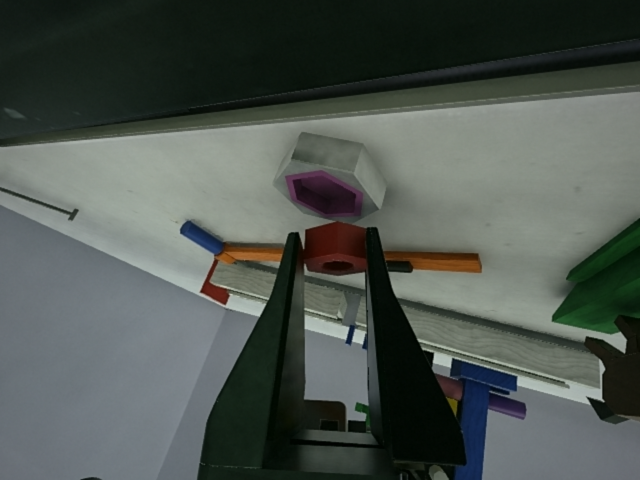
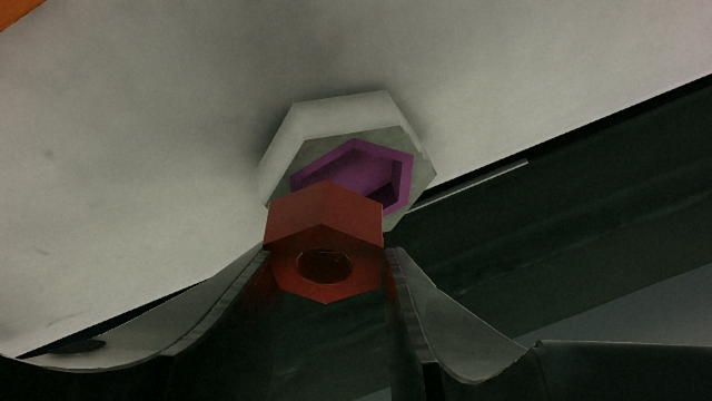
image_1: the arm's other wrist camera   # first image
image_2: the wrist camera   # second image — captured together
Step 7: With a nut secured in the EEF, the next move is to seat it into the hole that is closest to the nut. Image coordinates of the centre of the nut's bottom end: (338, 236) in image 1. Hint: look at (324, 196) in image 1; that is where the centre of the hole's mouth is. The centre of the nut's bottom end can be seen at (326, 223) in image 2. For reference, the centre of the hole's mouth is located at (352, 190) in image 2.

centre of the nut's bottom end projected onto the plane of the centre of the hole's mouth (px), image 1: (346, 208)
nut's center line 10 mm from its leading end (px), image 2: (324, 254)
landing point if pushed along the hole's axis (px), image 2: (315, 183)
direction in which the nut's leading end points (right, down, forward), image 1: [0.03, -0.93, 0.38]
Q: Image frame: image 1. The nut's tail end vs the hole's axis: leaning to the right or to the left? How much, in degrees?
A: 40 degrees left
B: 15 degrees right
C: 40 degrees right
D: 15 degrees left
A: B
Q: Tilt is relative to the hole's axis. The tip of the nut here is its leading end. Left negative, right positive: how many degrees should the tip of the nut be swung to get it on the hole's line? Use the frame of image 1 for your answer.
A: 15°
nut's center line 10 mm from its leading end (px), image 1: (338, 257)
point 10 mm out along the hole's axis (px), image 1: (317, 215)
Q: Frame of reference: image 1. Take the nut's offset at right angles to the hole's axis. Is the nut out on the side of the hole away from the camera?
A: Yes
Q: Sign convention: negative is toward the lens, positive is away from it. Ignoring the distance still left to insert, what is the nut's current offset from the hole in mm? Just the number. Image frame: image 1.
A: 3.8
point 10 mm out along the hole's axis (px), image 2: (361, 216)
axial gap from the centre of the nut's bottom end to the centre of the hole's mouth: 14.9 mm
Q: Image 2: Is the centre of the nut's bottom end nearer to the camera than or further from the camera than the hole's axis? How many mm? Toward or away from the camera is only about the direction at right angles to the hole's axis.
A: 7.5 mm nearer
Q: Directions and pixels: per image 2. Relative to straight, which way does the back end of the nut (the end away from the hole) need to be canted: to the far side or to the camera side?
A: Far side
